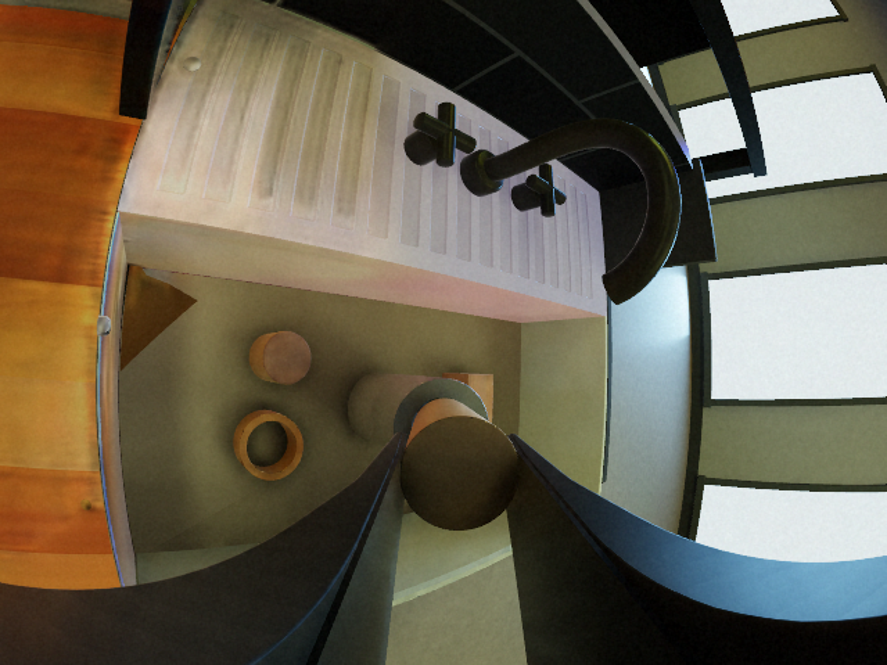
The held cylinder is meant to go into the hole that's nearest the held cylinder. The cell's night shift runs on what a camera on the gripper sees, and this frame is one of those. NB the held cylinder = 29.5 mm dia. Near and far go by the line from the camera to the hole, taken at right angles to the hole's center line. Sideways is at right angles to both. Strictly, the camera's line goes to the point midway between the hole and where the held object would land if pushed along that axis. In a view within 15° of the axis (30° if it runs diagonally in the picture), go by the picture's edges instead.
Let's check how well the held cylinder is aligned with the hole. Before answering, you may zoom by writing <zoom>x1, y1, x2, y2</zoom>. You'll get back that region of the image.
<zoom>300, 300, 610, 610</zoom>
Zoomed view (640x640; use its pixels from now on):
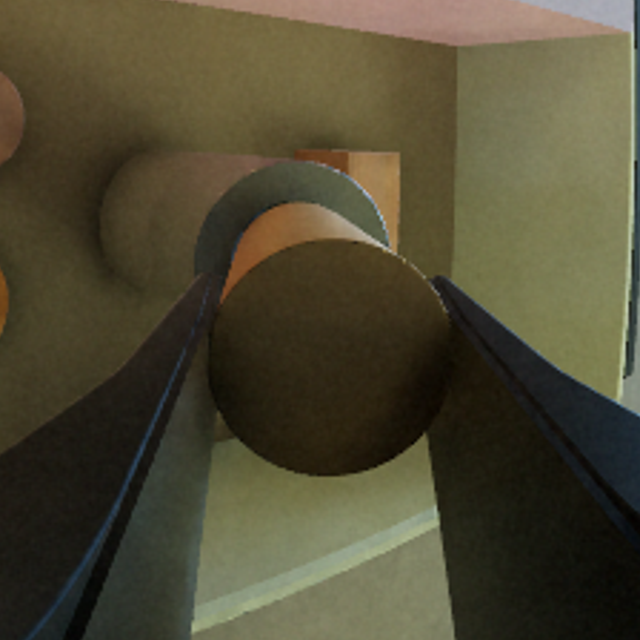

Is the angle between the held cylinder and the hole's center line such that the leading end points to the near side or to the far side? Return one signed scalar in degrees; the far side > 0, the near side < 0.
15

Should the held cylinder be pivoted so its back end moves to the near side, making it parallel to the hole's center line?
no
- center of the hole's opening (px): (295, 265)
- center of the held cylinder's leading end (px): (299, 267)
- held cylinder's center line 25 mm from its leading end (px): (305, 283)
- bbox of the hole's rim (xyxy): [230, 199, 356, 329]
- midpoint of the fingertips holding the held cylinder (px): (313, 293)
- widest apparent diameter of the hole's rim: 131 px
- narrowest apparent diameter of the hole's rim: 123 px
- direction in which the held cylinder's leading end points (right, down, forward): [-0.04, 0.12, 0.99]
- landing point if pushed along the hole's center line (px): (294, 264)
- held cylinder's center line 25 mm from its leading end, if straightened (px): (339, 286)
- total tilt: 16°
